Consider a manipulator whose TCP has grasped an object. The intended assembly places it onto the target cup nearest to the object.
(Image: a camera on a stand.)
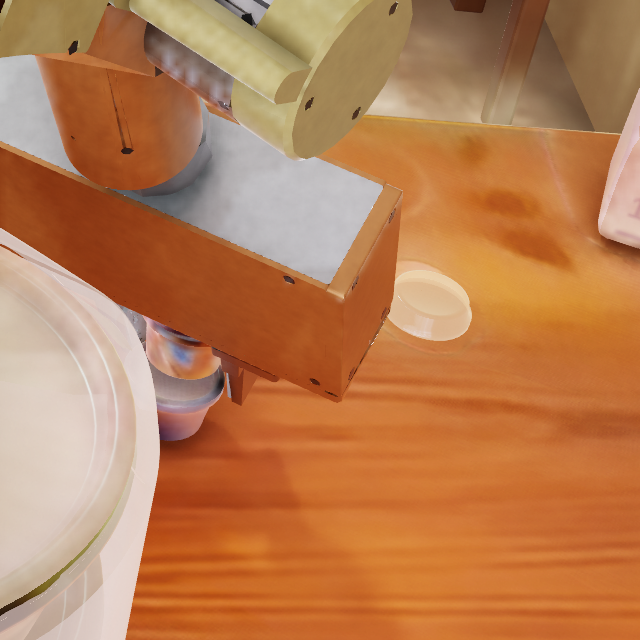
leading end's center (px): [182, 357]
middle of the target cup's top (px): [175, 370]
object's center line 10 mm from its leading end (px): [187, 337]
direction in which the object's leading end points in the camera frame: [-0.23, 0.79, 0.56]
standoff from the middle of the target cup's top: 3.8 mm
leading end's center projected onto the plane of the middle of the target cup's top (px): [180, 364]
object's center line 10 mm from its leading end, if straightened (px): [186, 338]

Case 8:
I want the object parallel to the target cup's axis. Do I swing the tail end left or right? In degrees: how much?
1° left

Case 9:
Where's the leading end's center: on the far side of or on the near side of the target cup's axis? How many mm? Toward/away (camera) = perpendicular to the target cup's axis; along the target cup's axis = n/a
4.2 mm to the far side

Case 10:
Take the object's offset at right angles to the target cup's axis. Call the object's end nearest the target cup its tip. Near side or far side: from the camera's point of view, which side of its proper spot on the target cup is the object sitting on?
Far side

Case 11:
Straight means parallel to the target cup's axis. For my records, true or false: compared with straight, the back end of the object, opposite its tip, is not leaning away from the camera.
False

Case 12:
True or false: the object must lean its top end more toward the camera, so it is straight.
True
